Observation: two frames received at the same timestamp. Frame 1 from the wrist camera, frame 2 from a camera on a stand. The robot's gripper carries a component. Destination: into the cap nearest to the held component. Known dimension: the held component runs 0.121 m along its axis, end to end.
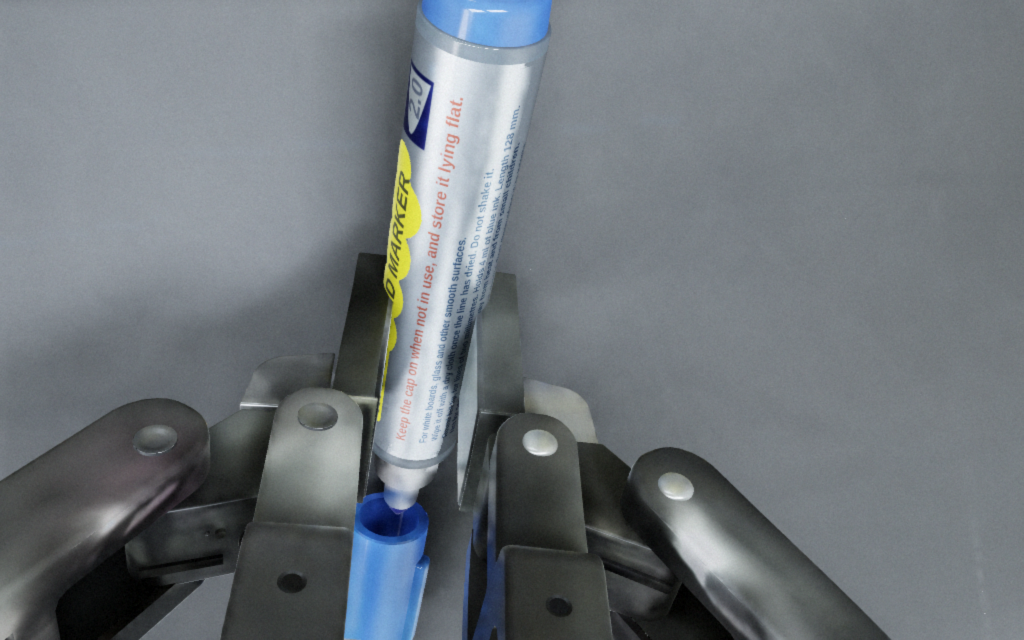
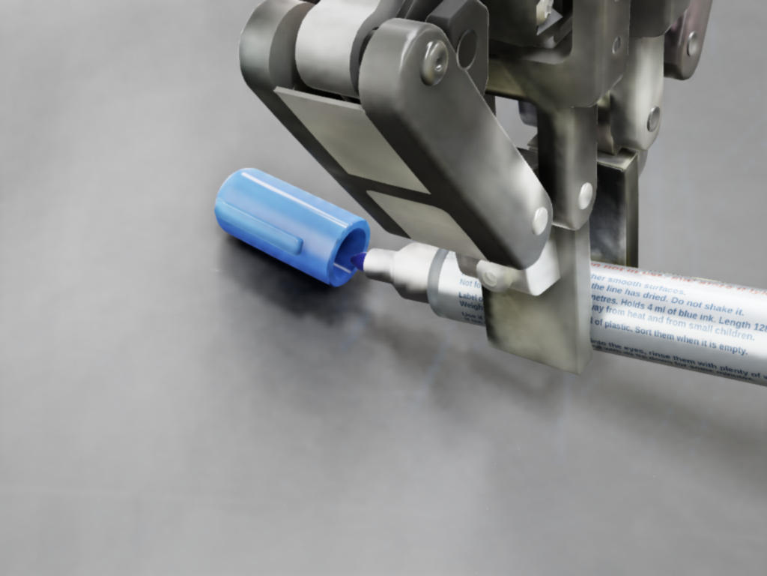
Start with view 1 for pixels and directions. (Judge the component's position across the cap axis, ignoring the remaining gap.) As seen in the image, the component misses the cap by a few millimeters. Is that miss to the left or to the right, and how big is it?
To the right, 2 mm
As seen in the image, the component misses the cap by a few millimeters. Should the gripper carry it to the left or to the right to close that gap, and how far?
To the left, 2 mm
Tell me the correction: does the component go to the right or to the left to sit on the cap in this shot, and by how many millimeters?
To the left, 2 millimeters
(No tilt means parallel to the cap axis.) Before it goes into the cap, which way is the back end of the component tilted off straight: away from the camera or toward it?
The back end is tilted 17.7° toward the camera.
